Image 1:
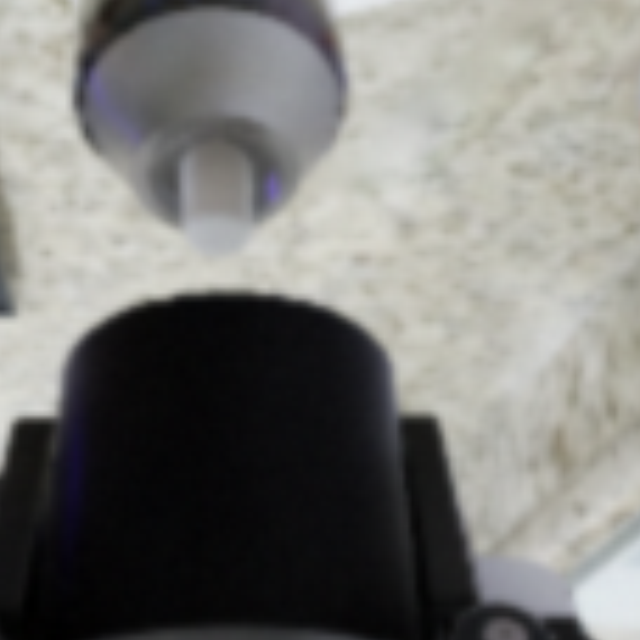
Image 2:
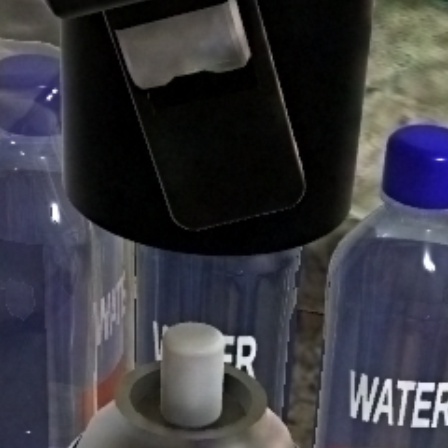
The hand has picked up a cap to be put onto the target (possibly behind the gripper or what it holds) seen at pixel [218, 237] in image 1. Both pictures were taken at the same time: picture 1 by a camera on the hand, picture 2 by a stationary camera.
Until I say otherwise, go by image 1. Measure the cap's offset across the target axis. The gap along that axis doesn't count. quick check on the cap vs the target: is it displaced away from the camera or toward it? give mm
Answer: away from the camera, 1.7 mm
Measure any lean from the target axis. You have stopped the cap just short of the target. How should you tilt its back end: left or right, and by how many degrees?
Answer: Right, 2°
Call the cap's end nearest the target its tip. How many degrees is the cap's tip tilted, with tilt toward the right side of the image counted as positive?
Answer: 2°
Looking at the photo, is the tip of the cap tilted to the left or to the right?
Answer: To the right.
